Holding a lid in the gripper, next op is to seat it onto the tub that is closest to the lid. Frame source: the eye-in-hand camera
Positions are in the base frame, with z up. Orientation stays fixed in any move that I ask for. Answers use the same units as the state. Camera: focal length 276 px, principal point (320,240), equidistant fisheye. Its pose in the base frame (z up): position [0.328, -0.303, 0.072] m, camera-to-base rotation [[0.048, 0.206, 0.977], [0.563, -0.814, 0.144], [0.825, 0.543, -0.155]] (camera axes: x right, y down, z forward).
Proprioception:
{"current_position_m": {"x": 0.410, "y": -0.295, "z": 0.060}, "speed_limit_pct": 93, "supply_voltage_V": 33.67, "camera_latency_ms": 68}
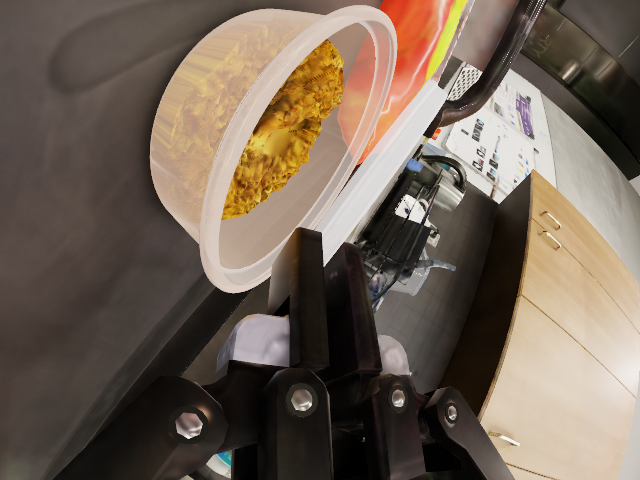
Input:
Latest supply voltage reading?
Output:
33.67 V

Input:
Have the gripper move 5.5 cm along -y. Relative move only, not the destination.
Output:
{"x": 0.000, "y": -0.055, "z": 0.000}
